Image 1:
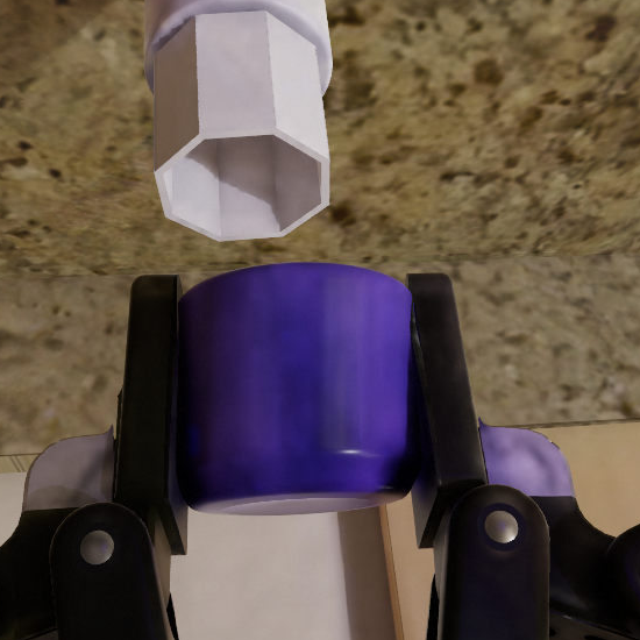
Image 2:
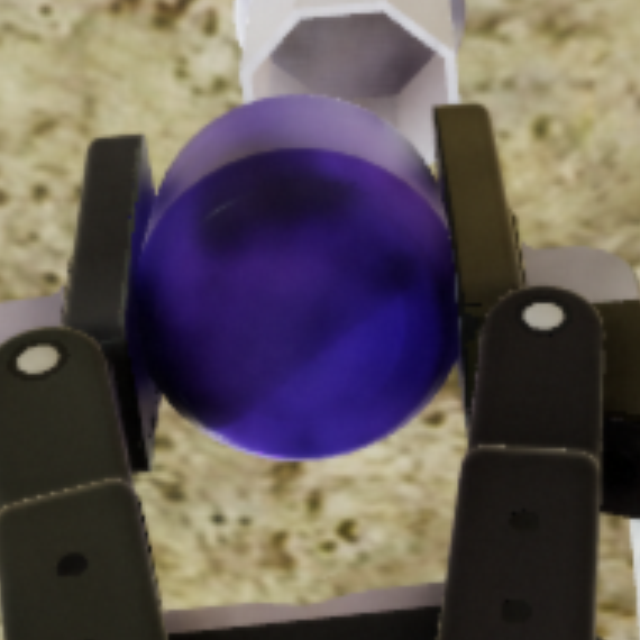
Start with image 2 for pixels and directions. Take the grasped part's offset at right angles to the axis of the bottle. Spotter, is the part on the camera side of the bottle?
No
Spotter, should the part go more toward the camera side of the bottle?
Yes
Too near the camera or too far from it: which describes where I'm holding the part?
Too far from it.
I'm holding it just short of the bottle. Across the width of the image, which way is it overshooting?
To the left.
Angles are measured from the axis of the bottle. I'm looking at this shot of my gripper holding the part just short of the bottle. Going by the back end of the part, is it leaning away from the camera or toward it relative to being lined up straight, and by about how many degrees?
Toward the camera, 14°
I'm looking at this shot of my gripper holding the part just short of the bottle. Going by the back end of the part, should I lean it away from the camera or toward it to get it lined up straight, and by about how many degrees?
Away from the camera, 14°
